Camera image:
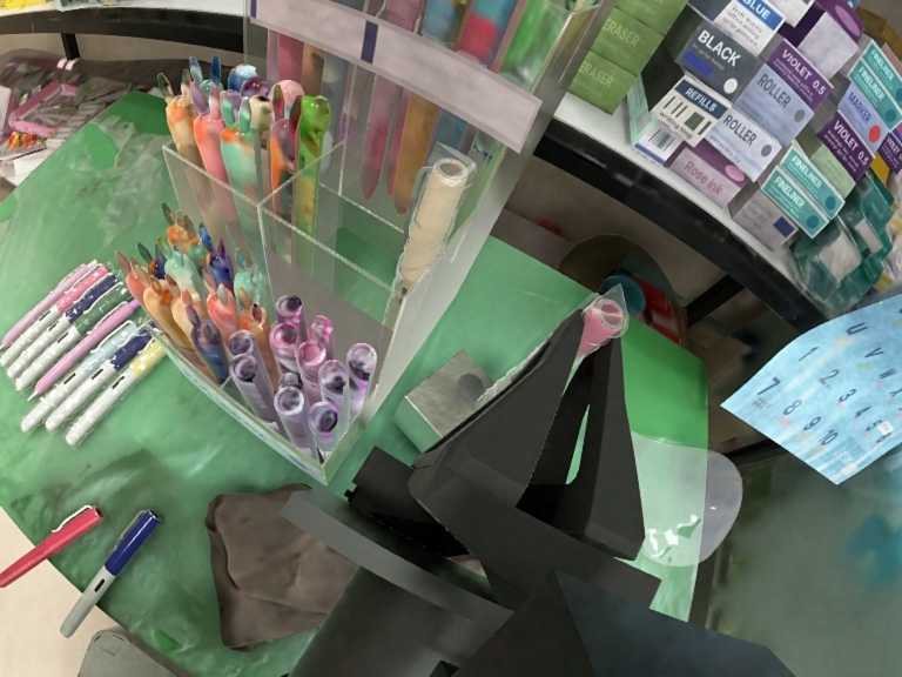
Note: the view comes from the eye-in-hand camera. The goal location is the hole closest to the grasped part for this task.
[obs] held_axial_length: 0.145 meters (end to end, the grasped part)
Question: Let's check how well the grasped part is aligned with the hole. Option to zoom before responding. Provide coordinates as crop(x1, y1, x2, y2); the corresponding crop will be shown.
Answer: crop(440, 330, 560, 450)
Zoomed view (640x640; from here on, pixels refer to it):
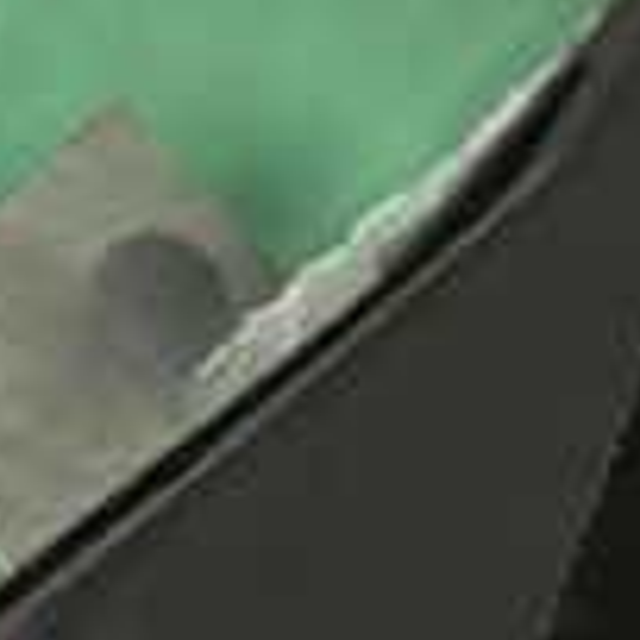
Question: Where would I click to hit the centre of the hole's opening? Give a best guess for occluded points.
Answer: [161, 298]
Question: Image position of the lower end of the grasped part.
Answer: [248, 408]
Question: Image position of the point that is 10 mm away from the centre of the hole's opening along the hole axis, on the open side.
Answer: [187, 269]
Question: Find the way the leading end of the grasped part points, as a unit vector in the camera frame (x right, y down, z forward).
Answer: [-0.22, 0.37, 0.90]
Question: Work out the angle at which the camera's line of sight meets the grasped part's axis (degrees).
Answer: 22
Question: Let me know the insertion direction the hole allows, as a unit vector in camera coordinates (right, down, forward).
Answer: [-0.27, 0.43, 0.86]
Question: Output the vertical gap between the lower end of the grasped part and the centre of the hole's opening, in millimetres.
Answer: 2
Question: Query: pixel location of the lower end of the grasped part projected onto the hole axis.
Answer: [165, 293]
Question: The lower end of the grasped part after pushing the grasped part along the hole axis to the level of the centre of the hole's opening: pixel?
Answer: [243, 411]
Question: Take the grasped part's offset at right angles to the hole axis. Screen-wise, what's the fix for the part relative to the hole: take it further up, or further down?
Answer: Take it further up on the screen.
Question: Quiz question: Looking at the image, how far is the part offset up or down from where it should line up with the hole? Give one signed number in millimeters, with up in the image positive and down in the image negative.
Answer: -13 mm
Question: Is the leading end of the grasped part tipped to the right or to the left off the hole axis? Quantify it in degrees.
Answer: 3° right
